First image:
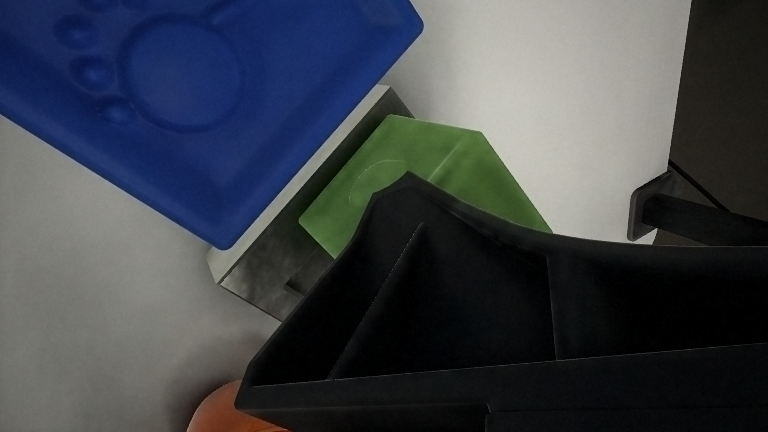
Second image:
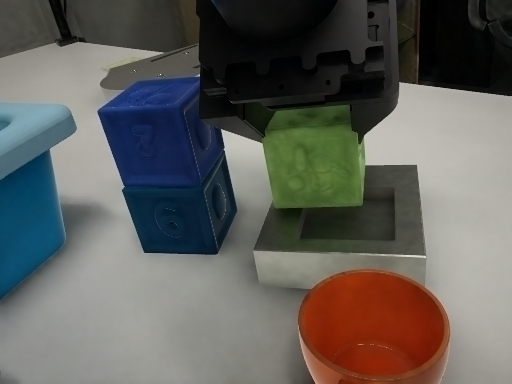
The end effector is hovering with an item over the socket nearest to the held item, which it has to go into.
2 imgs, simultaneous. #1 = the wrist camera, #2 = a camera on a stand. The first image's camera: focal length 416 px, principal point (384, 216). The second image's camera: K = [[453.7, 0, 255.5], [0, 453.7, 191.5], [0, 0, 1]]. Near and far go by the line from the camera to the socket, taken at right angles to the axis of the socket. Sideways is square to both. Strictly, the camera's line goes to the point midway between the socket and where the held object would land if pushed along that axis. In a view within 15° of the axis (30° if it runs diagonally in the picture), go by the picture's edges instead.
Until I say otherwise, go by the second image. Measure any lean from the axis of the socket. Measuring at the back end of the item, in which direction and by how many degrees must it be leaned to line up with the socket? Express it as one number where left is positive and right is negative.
-2°
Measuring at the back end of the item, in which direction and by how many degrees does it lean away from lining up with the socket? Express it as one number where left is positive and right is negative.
+2°
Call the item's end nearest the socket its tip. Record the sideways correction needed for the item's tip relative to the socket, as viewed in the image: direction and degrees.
Left, 2°
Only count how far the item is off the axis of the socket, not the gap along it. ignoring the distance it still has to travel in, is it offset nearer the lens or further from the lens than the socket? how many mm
further from the lens, 26.1 mm
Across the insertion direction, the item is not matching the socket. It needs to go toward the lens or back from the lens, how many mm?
Toward the lens, 26.1 mm.
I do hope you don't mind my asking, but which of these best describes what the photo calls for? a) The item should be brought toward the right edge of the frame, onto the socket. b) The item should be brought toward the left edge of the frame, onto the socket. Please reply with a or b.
a
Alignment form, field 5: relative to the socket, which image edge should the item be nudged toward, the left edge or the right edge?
Right edge
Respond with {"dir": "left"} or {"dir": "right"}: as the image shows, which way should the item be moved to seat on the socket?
{"dir": "right"}
